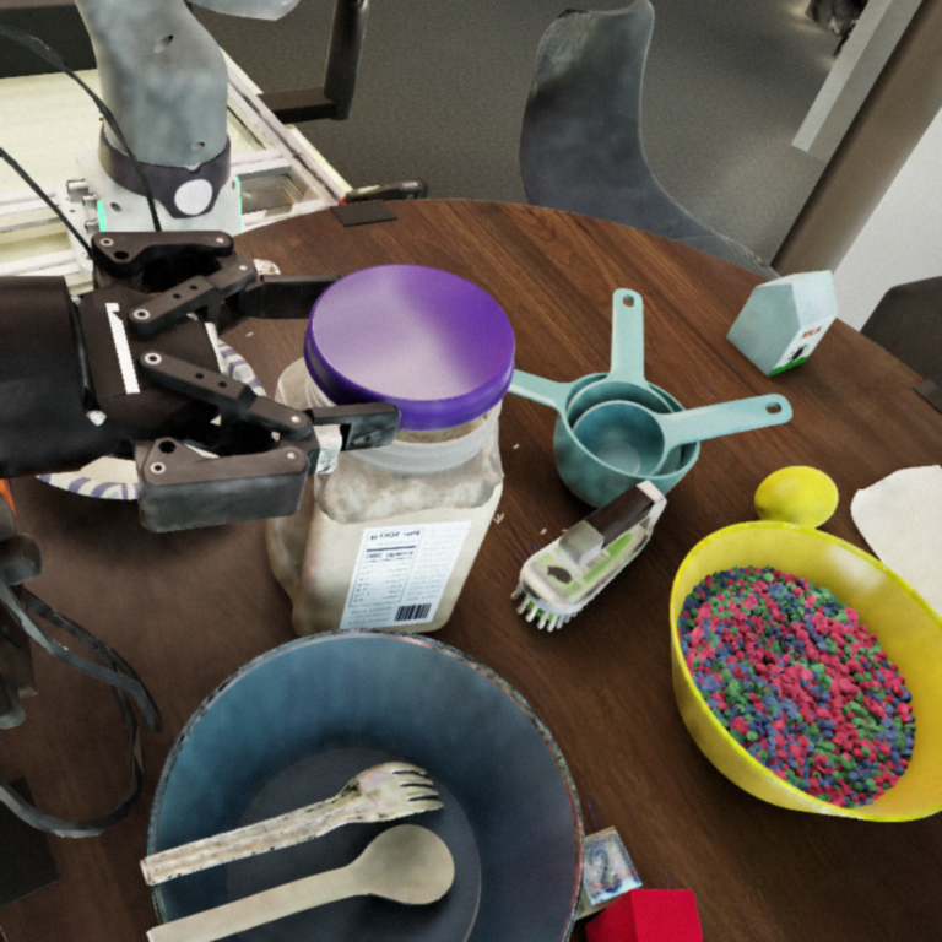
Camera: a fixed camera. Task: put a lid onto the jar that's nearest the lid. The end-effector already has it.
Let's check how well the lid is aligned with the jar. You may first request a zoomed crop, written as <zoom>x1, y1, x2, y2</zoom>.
<zoom>240, 180, 550, 490</zoom>
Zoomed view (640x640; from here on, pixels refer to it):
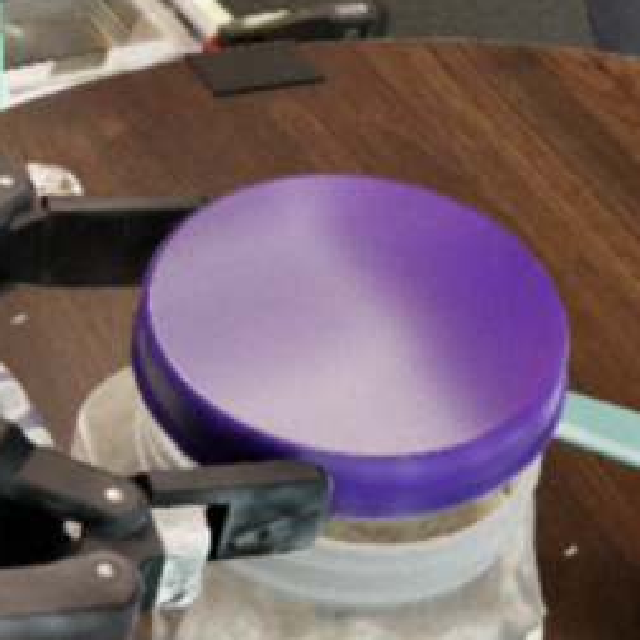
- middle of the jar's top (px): (348, 401)
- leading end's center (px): (351, 356)
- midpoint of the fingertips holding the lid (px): (300, 363)
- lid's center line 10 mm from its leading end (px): (356, 322)
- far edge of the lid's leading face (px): (386, 221)
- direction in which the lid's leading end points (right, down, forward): [-0.15, 0.63, 0.76]
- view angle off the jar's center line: 48 degrees
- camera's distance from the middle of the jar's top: 41.2 cm
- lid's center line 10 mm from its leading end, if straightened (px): (360, 322)
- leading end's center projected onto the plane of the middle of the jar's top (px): (345, 383)
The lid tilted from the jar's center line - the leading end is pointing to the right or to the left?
right
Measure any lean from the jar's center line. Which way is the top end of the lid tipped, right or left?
It's tipped left.
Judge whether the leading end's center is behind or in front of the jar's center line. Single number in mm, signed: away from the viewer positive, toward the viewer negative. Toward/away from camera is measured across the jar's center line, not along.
5.5
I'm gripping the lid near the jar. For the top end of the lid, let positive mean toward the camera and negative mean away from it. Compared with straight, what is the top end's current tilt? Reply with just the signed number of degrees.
2
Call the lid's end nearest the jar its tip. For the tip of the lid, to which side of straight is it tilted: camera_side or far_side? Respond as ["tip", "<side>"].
["tip", "far_side"]
